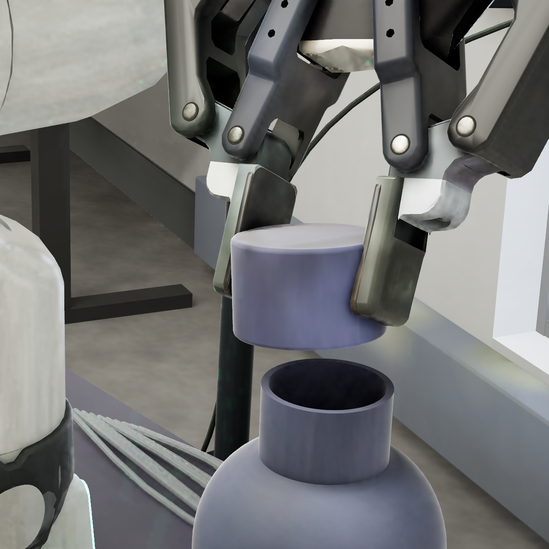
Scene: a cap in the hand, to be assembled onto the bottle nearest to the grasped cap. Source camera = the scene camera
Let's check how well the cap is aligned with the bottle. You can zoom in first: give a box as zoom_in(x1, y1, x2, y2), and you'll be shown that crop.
zoom_in(160, 170, 480, 490)
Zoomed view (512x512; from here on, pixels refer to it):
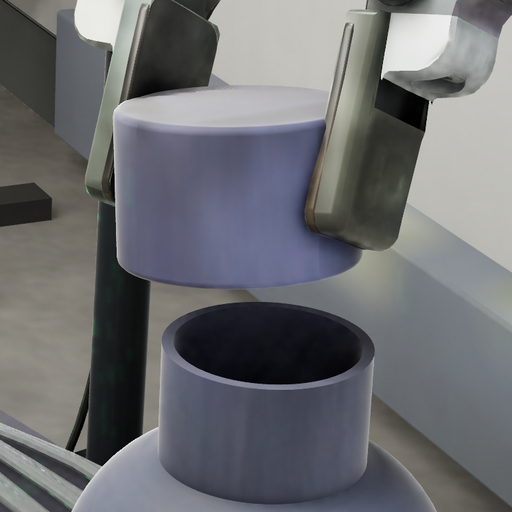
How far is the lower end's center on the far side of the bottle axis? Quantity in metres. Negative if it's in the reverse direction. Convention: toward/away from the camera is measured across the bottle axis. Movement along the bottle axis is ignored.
0.0086
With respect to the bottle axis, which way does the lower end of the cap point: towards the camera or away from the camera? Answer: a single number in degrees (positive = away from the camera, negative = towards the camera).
-8.1
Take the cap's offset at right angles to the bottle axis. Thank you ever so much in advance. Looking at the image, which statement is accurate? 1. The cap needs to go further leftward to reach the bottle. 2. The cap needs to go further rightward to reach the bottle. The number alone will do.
2
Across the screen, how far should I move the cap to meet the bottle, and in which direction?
5.6 mm to the right
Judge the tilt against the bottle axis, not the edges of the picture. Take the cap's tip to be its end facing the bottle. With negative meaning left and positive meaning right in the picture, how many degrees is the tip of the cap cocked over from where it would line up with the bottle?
3.7°
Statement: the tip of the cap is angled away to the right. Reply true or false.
true
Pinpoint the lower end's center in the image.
(239, 260)
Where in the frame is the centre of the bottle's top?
(268, 343)
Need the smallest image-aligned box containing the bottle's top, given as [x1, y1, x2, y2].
[161, 301, 374, 389]
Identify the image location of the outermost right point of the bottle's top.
(375, 349)
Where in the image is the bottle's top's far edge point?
(269, 301)
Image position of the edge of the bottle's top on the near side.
(266, 390)
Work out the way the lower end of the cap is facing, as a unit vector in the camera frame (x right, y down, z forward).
[0.02, 0.98, 0.20]
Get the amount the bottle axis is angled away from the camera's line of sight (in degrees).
65.9°
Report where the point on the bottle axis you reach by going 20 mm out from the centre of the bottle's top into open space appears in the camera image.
(273, 235)
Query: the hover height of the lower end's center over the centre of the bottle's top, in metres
0.0117 m
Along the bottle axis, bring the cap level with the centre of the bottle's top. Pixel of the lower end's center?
(236, 322)
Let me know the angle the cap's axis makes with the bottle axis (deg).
8.9°
